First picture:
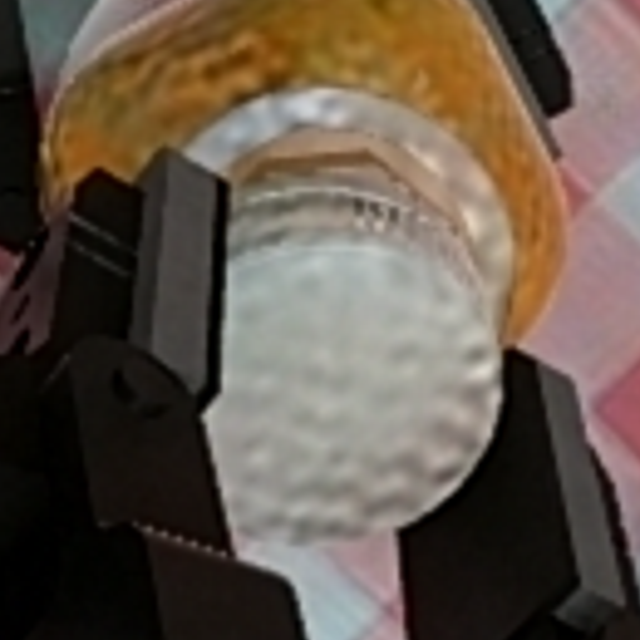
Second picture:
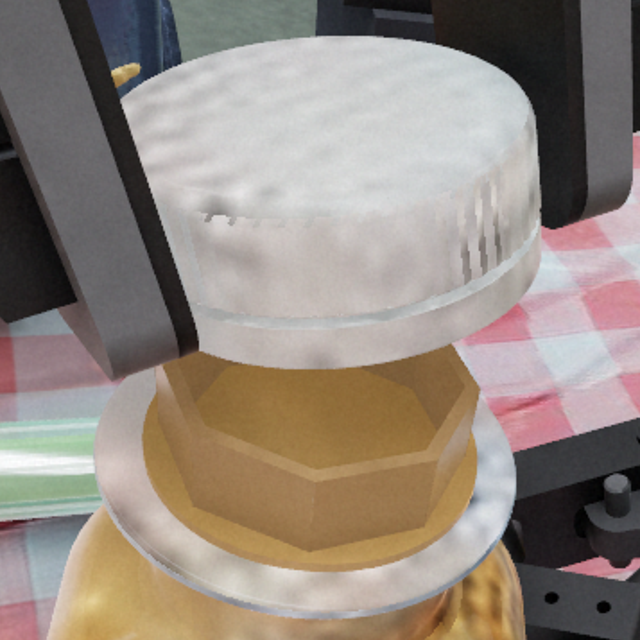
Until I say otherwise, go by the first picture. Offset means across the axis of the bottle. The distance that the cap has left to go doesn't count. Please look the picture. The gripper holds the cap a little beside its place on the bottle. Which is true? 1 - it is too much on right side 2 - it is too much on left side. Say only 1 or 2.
2

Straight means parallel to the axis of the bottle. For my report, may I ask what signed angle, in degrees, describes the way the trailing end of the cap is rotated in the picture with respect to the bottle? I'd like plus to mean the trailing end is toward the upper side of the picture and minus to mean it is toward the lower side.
-15°

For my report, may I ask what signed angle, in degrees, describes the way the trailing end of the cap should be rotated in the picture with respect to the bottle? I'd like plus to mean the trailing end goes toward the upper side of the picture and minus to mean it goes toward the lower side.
+15°

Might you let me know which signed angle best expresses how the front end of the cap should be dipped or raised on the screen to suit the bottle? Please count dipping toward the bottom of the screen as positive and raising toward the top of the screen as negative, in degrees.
+15°
